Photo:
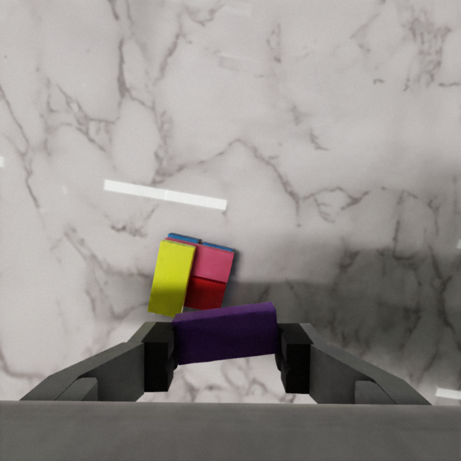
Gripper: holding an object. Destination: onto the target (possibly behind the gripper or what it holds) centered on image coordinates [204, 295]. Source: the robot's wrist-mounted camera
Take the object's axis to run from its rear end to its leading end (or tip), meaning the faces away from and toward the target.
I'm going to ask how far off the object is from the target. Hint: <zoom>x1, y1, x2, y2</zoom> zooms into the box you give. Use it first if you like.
<zoom>140, 270, 290, 420</zoom>
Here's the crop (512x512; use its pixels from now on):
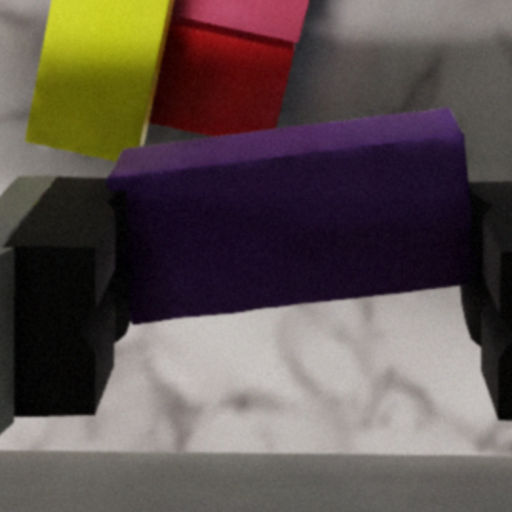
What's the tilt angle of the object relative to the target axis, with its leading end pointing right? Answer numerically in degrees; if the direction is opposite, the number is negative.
1
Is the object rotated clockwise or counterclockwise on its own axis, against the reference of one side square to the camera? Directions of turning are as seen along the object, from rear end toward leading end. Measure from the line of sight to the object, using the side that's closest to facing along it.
counterclockwise
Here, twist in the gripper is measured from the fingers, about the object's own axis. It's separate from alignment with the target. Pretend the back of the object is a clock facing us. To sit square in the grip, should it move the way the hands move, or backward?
It should move the way the hands move, 8°.
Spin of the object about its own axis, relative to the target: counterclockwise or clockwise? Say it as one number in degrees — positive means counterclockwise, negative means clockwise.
20
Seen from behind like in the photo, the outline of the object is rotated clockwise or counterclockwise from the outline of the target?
counterclockwise
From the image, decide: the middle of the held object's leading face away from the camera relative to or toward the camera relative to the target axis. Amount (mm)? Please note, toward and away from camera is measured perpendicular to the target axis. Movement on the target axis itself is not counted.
toward, 2 mm
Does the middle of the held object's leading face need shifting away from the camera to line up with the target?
yes
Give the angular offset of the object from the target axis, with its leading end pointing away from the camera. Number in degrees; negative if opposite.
0
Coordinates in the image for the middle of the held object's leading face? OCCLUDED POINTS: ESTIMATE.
[295, 196]
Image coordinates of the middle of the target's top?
[221, 87]
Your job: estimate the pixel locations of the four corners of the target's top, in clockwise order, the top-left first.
[169, 22], [296, 49], [272, 151], [147, 124]
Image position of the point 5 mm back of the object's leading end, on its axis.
[294, 221]
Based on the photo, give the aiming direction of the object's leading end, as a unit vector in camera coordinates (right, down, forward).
[0.00, -0.10, 0.99]
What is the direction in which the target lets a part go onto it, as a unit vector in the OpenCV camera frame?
[-0.01, -0.10, 0.99]
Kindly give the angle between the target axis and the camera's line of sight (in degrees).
26°
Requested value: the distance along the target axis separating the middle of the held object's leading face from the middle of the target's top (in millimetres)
33 mm
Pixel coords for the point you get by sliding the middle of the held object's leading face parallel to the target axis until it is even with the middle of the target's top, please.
[297, 86]
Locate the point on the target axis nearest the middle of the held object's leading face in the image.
[190, 198]
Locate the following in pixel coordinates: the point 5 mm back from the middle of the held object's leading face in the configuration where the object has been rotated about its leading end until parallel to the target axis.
[295, 221]
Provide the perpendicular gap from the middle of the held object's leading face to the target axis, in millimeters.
14 mm
